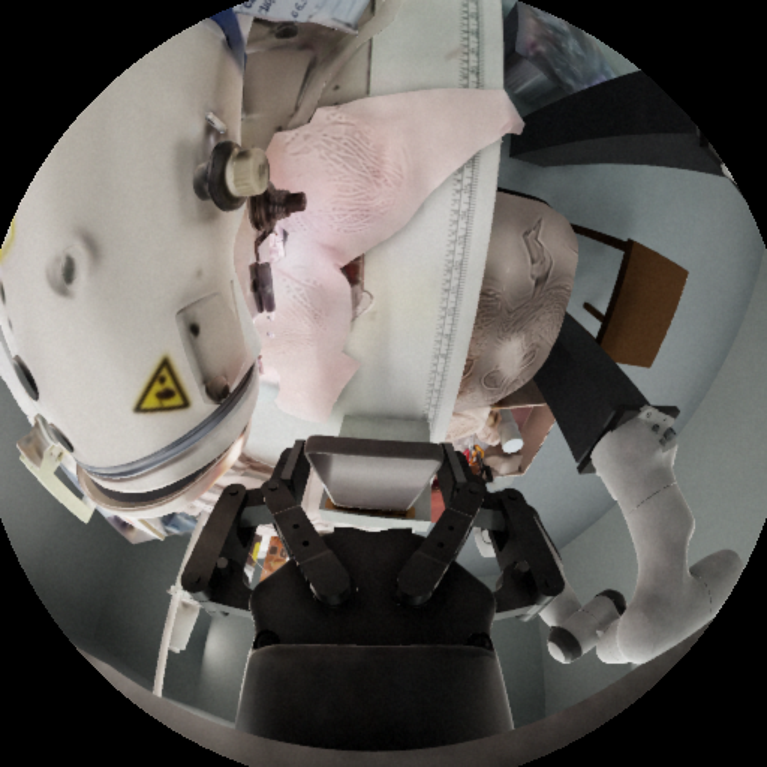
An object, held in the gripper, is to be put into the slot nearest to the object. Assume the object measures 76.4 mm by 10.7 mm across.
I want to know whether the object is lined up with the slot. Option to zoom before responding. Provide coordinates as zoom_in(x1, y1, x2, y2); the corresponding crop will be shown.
zoom_in(200, 330, 450, 580)
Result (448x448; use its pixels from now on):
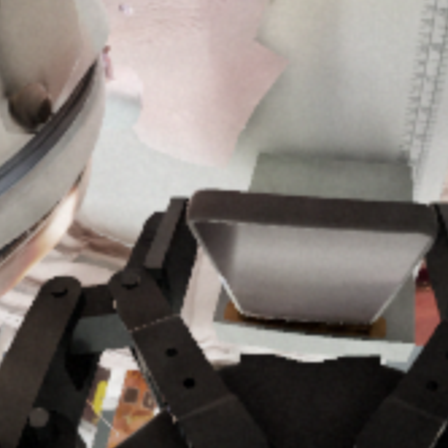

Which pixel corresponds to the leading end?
(307, 313)

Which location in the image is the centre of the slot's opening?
(305, 320)

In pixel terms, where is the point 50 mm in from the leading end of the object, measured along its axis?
(308, 293)

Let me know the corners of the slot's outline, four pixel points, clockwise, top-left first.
(240, 303), (373, 318), (372, 335), (236, 319)

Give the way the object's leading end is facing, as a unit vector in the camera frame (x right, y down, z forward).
[-0.05, 0.58, 0.81]

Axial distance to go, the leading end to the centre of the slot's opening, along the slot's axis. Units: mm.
Unclear at this size: probably 0 to 16 mm. A closer look would help.

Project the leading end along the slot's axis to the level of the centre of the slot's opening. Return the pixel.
(307, 314)

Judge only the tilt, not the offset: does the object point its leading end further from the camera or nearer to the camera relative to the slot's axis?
Further

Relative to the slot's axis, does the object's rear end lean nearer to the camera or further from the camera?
Nearer

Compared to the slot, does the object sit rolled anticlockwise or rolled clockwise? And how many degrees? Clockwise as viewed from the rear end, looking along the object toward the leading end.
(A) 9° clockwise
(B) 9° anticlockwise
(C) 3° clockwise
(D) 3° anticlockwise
D

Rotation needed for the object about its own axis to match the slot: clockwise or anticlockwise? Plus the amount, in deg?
Clockwise, 3°
